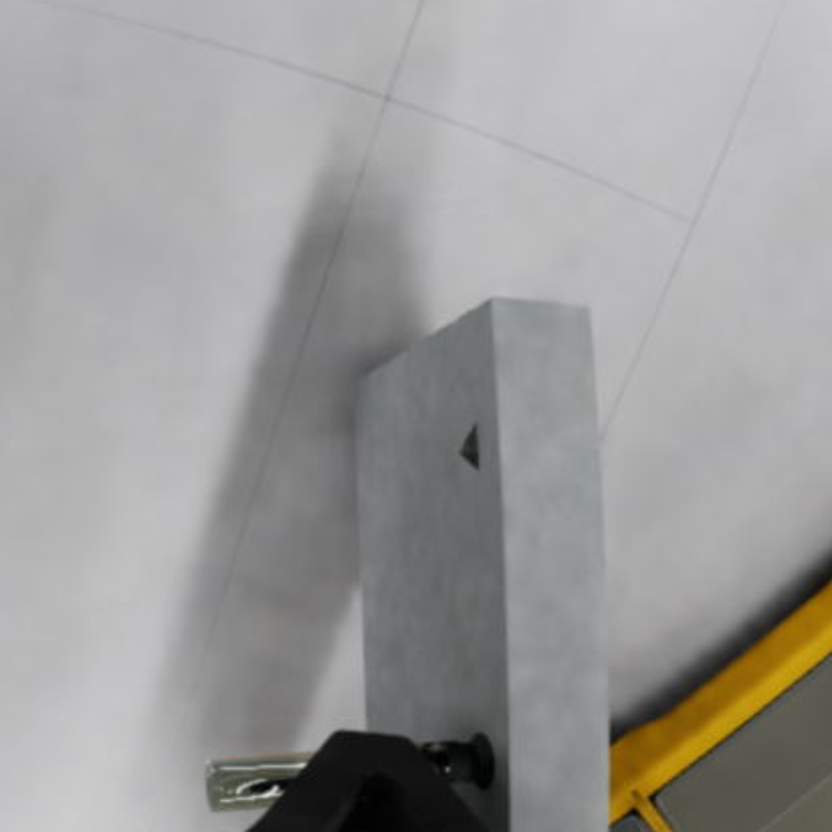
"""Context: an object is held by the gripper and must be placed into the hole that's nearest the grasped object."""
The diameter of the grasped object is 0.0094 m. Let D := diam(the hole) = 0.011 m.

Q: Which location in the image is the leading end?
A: [473, 762]

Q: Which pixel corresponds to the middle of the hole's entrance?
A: [481, 761]

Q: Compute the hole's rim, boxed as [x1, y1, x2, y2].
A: [468, 732, 495, 790]

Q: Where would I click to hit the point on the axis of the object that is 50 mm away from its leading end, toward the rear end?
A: [211, 785]

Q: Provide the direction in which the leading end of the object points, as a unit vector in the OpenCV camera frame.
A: [0.96, -0.06, 0.27]

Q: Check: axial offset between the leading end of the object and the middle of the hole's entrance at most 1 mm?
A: yes

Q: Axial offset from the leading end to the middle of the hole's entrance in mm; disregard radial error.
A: 0.6 mm

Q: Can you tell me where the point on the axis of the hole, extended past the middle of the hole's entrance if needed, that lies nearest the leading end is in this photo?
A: [478, 761]

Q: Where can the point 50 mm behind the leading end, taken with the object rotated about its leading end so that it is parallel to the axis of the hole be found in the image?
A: [213, 785]

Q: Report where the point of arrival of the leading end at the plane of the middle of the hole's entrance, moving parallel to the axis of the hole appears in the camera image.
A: [476, 762]

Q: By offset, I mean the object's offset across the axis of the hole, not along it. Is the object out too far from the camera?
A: Yes

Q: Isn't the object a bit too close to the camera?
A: No

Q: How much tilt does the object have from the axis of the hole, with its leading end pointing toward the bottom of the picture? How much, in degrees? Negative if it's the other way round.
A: -0.1

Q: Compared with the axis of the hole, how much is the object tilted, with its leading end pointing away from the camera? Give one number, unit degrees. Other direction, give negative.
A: -1.5
